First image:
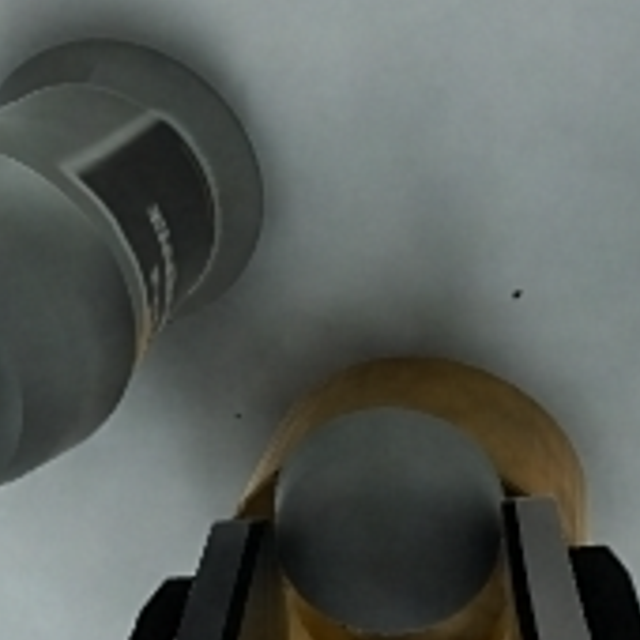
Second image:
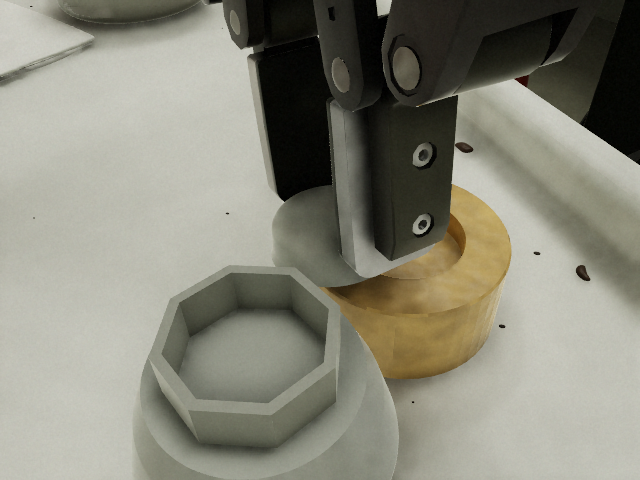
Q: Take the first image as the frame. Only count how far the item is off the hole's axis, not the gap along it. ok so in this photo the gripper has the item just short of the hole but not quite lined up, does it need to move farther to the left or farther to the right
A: farther to the right
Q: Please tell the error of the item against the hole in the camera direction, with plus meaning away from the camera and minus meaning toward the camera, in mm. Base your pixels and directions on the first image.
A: -19.6 mm
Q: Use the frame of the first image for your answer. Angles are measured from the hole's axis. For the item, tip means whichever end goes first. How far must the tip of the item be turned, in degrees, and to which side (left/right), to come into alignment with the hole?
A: 8 degrees, right
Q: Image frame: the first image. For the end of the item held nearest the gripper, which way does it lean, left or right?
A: right
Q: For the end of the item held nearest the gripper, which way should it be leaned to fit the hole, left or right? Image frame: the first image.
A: left
